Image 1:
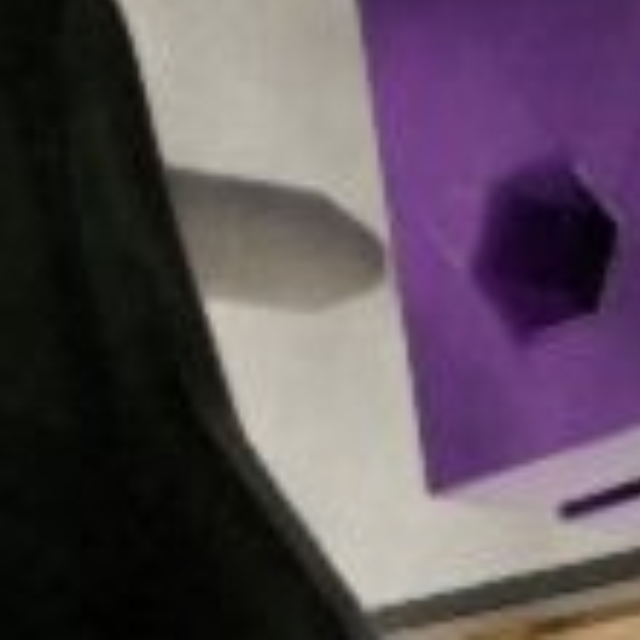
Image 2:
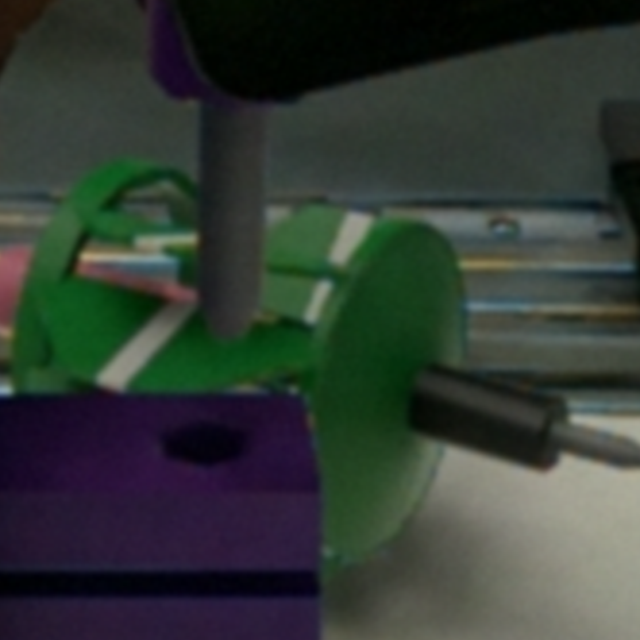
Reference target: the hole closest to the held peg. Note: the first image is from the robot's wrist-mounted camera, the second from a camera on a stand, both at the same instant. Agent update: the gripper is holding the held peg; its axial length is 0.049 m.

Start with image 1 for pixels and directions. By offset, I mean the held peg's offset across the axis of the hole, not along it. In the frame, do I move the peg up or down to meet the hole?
up

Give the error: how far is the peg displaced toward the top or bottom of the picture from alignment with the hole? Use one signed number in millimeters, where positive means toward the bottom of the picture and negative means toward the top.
+2.7 mm

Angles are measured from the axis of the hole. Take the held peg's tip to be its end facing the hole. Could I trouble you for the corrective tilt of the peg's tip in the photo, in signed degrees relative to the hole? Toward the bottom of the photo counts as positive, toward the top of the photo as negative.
+3°
